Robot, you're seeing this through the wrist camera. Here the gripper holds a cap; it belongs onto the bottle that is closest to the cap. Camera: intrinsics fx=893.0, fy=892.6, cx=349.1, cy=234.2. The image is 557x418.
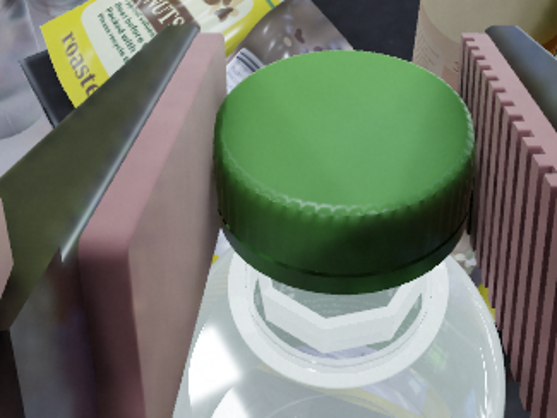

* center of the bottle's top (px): (339, 246)
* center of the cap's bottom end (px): (343, 199)
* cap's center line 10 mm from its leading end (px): (344, 132)
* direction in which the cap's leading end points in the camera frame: [-0.02, 0.70, 0.72]
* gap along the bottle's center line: 14.9 mm
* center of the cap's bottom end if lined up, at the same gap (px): (341, 185)

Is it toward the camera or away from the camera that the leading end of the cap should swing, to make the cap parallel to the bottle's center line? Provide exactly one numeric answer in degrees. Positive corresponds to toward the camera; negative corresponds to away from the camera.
-15

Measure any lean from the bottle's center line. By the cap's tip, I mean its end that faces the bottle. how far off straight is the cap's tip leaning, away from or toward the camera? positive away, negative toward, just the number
-15°

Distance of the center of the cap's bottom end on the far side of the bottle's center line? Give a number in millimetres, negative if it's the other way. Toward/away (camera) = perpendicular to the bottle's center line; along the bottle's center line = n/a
-1.9

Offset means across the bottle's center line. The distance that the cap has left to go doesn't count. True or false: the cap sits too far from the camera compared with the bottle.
False
